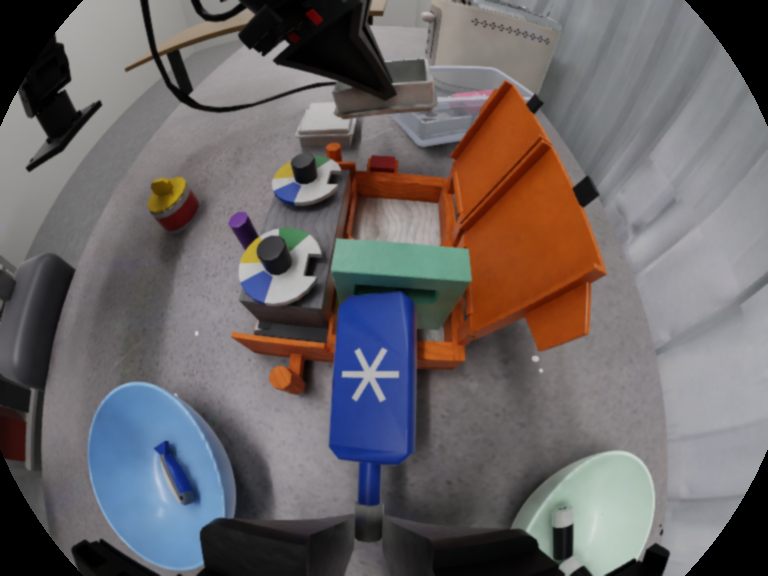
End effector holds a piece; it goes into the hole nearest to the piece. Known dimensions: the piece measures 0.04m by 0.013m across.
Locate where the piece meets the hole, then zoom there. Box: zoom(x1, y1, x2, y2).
zoom(240, 166, 650, 576)
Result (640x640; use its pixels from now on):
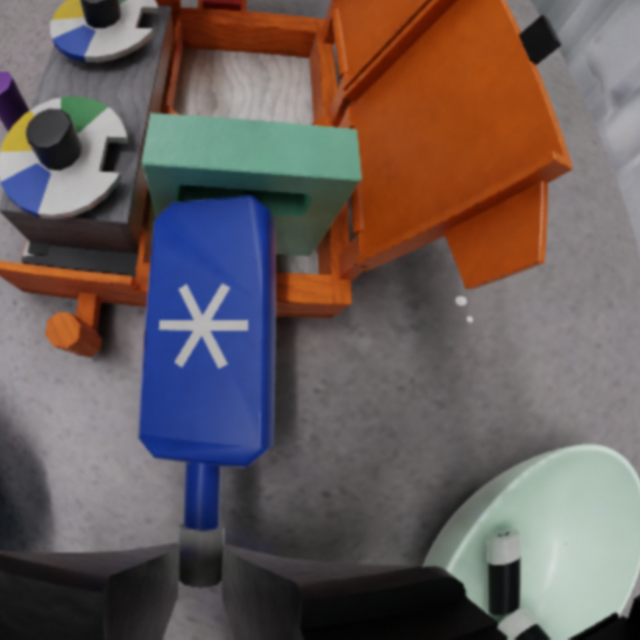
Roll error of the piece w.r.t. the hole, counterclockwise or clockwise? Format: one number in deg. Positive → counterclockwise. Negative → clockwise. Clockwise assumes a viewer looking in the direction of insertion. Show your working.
Across its leading end, its midline runs from (172, 207) to (259, 200)
Matched to the hole, that would run from (169, 201) to (260, 206)
So it's rolled about 19° counterclockwise
Answer: 19
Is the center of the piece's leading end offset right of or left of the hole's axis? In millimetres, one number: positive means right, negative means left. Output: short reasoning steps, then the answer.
Leading end at (214, 204), hole at (242, 201)
Gap along the axis ≈ 1.3 mm
Pushed straight in, it lands at (214, 200)
Its miss has a component of 27.8 px left
Scale that way ≈ 2.94 px/mm
Offset = 27.8 / 2.94 = 9.5 mm
Answer: -9.5
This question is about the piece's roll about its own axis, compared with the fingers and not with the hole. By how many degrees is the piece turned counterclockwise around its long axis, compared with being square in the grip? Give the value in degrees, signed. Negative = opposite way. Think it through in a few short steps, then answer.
Across its leading end, its midline runs from (172, 207) to (259, 200)
Square in the fingers, that would run from (169, 201) to (260, 206)
So it's rolled about 19° counterclockwise
Answer: 19
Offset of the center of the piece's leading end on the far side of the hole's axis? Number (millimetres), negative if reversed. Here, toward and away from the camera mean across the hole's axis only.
0.5
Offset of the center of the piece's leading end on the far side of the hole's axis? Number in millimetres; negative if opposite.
0.5
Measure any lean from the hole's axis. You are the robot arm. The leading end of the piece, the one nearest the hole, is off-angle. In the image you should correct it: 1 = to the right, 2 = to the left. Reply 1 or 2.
1
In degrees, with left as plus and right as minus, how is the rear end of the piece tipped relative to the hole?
-2°
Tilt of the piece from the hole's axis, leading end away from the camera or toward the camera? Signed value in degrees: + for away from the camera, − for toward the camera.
-1
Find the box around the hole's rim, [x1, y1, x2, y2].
[174, 184, 314, 216]
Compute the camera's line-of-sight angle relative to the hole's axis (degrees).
65
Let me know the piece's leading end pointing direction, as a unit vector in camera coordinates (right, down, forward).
[0.03, -0.91, 0.42]
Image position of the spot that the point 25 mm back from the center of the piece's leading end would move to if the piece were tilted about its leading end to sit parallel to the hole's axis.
(209, 275)
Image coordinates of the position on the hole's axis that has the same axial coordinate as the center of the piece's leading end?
(242, 205)
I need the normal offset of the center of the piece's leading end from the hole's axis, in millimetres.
9.5
